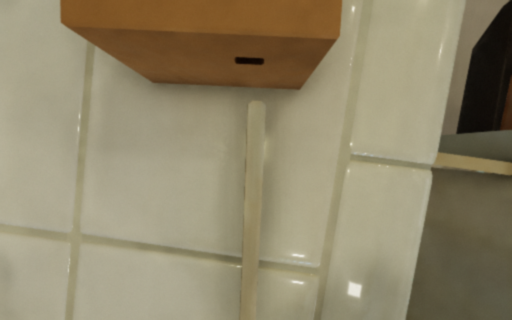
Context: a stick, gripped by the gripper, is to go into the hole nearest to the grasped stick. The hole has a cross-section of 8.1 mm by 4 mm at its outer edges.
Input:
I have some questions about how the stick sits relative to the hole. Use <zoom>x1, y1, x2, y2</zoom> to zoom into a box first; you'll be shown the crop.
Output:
<zoom>150, 10, 370, 230</zoom>
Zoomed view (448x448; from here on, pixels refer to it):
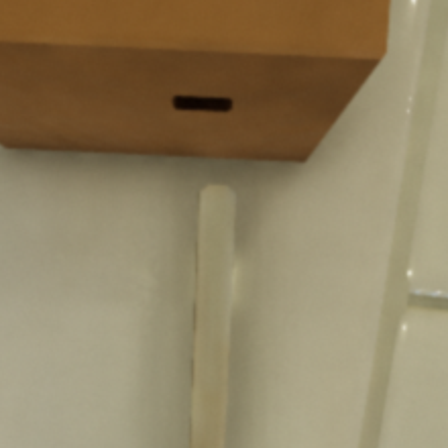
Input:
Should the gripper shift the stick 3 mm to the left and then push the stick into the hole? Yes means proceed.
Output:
No. Swing the stick's back end 4.6 degrees nearer to the camera, pivoting on its leading end. Twist it 6.2 degrees anticlockwise, as seen from its back end. Then make that move, and guide it straight in.
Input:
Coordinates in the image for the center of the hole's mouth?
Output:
(202, 104)
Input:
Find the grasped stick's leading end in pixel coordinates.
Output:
(217, 185)
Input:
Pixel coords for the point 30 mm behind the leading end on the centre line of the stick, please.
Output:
(207, 395)
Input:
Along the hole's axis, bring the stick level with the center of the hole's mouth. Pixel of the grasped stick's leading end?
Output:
(221, 105)
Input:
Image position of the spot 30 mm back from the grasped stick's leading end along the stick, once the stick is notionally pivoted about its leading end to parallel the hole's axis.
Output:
(208, 401)
